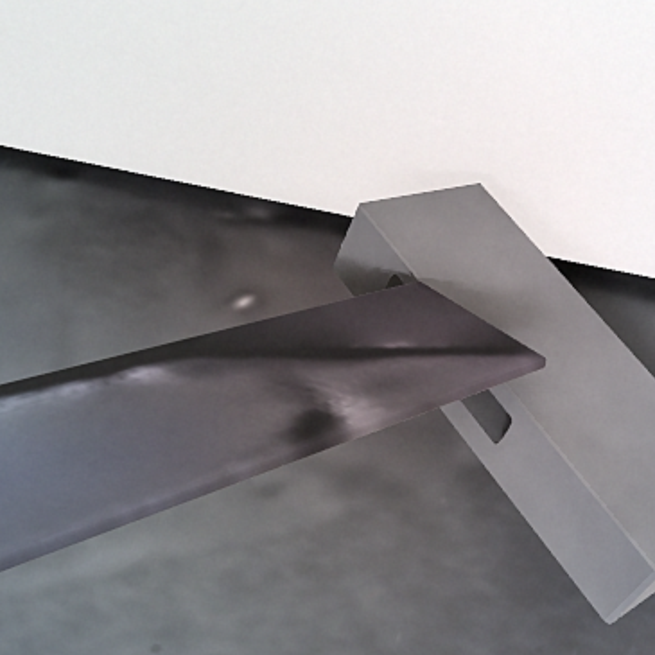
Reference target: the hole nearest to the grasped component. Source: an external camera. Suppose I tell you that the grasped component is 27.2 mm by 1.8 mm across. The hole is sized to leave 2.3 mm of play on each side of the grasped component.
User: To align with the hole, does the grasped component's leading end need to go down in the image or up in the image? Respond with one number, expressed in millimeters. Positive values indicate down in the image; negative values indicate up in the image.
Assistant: 3.3
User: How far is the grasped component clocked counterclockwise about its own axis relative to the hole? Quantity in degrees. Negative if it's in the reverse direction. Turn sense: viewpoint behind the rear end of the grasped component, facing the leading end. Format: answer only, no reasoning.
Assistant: 22
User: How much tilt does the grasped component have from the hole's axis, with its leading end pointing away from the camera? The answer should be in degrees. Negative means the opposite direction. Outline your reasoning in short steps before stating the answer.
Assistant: Leading end at (479, 321)
50 mm back along its center line: (145, 423)
If it were straight, that would be at (149, 424)
The difference has a component of 2.7 px away from the camera
At about 3.82 px/mm, that's 2.7 / 3.82 = 0.7 mm
Its rear end leans asin(0.7 / 50) = 1° that way, so its leading end points toward the camera
=> -1
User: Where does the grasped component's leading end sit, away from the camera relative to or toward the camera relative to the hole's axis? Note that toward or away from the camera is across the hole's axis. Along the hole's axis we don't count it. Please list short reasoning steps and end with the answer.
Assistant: Leading end at (479, 321), hole at (443, 356)
Gap along the axis ≈ 1.7 mm
Pushed straight in, it lands at (487, 319)
Its miss has a component of 53.4 px toward the camera
Scale that way ≈ 4.38 px/mm
Offset = 53.4 / 4.38 = 12.2 mm
=> toward
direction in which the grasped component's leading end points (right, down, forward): [0.69, -0.22, 0.69]
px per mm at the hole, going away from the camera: 4.1
